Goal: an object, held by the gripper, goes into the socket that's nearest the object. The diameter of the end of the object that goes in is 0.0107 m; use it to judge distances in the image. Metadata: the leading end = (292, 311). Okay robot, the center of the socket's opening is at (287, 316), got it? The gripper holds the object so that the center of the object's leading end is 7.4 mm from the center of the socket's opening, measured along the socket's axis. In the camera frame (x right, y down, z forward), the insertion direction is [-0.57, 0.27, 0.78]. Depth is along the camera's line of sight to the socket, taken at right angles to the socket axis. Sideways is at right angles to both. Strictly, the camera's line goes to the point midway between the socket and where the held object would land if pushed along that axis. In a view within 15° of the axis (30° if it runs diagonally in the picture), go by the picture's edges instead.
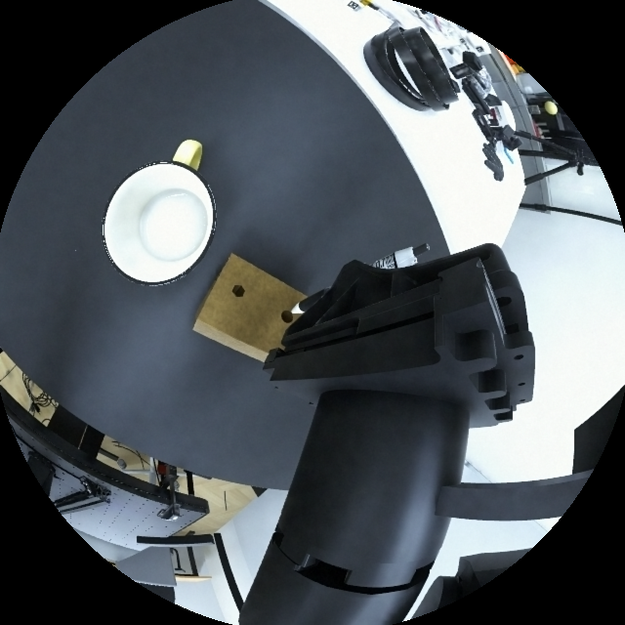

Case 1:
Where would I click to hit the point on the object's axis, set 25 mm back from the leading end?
(307, 304)

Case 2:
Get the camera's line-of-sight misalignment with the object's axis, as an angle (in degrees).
35

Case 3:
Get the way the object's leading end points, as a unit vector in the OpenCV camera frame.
[-0.58, 0.25, 0.77]

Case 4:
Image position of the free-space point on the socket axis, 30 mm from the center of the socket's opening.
(303, 308)

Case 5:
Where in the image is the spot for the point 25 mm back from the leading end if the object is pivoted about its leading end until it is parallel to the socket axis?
(307, 303)

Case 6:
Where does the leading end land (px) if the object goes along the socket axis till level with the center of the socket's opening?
(289, 313)

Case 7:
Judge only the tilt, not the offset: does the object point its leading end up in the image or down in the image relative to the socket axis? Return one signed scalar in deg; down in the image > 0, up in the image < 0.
-1

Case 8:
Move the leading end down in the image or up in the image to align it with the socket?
down

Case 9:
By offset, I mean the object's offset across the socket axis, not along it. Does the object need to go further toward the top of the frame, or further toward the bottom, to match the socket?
Further toward the bottom

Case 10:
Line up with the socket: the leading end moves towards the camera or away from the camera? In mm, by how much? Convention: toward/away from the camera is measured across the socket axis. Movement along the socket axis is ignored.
4 mm towards

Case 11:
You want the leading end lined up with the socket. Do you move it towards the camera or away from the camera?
towards
